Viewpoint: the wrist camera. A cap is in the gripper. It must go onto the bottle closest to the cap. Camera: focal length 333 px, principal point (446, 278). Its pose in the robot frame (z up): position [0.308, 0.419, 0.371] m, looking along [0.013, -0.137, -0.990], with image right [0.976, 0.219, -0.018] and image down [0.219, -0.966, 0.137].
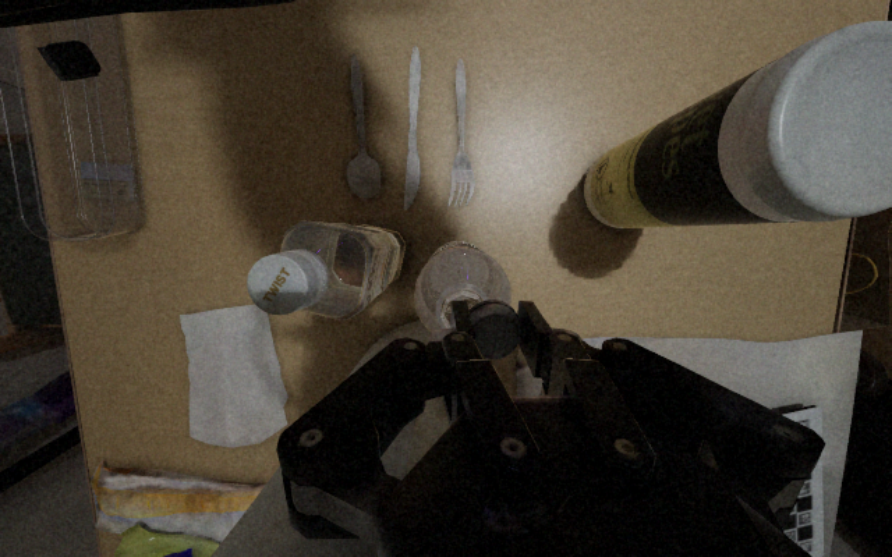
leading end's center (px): (490, 326)
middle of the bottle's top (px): (463, 315)
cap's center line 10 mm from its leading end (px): (494, 335)
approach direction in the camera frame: [0.02, -0.14, 0.99]
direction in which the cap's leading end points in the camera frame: [-0.04, -0.31, 0.95]
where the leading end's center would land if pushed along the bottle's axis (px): (489, 323)
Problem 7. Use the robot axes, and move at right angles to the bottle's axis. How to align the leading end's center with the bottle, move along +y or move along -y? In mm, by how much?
+y, 2 mm
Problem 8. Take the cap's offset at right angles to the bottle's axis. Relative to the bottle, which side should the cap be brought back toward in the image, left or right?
Left
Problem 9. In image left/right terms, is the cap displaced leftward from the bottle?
No
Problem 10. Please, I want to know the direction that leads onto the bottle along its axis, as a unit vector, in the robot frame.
[0.00, 0.00, -1.00]
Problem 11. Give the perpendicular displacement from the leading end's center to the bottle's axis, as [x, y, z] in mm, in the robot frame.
[-14.5, 1.6, 0.0]
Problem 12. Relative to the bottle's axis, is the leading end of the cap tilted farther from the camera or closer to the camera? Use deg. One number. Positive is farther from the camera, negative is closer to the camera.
-11
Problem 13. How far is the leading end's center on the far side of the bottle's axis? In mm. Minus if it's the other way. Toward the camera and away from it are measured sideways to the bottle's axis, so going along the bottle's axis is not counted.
+8
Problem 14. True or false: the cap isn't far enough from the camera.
False
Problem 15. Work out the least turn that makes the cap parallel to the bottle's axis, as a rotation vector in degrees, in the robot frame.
[-9, -6, 0]
